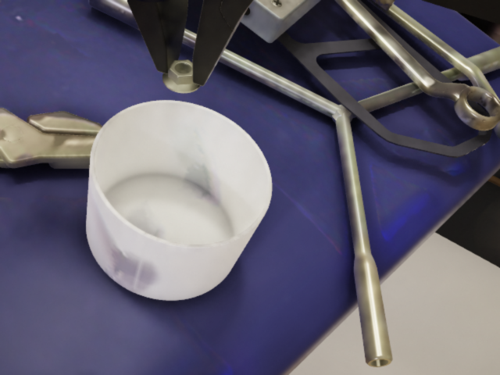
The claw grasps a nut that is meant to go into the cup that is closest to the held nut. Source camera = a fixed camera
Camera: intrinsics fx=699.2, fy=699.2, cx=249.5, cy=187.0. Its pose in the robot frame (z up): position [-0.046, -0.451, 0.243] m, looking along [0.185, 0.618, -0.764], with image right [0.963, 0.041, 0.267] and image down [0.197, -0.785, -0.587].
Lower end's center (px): (182, 79)
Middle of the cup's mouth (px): (184, 168)
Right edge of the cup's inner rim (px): (268, 193)
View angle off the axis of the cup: 40 degrees
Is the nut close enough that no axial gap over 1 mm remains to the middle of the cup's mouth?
No
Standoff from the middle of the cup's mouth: 26.0 mm
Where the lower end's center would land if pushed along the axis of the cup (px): (169, 128)
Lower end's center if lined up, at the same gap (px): (199, 121)
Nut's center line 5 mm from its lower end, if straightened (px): (185, 69)
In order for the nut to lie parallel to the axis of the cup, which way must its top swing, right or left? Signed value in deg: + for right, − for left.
8
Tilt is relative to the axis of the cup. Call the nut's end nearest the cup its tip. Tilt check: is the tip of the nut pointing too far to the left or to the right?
right
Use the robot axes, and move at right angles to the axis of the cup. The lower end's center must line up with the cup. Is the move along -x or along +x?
+x
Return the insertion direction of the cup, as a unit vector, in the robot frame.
[0.00, 0.00, -1.00]
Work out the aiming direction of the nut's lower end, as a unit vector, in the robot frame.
[0.14, -0.03, -0.99]
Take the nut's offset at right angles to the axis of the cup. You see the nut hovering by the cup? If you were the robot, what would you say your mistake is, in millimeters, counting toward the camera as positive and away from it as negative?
-16.7 mm
